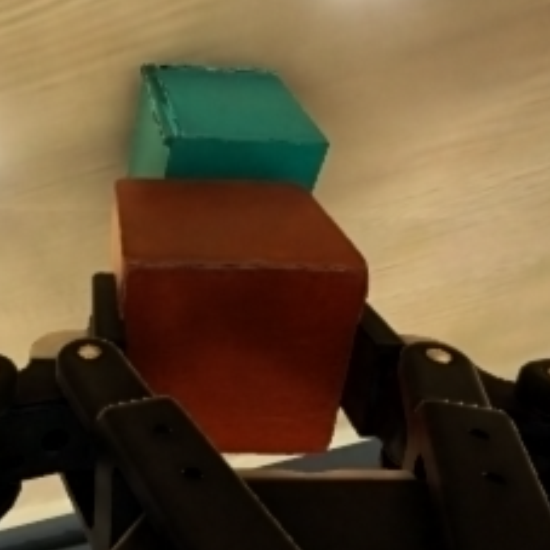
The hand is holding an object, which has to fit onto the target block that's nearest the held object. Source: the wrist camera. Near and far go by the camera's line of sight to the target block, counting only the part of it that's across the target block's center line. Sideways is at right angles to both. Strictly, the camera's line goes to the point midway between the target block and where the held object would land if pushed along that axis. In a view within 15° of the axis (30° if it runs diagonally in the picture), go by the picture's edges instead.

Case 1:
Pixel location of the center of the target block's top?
(231, 207)

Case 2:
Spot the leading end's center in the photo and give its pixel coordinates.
(198, 260)

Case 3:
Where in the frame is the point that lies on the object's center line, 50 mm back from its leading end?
(235, 368)

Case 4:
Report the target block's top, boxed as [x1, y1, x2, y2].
[142, 136, 332, 268]

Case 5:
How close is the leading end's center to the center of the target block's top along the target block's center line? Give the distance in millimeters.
8.1 mm

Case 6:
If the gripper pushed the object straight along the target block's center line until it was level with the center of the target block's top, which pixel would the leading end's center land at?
(191, 242)

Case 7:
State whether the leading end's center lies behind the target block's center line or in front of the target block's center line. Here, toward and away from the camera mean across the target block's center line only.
Behind

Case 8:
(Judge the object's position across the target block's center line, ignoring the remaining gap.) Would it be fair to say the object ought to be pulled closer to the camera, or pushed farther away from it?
pulled

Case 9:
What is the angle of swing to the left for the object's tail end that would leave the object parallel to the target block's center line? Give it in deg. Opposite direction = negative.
-0.1

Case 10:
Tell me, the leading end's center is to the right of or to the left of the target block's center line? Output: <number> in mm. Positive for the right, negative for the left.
-14.4

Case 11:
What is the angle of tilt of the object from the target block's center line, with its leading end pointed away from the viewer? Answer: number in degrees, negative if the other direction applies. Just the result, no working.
13.8

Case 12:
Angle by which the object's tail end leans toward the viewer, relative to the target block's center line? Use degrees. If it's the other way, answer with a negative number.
13.8

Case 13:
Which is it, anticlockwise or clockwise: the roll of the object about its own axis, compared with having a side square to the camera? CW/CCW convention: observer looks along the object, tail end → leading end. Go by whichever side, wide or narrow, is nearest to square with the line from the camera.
Clockwise
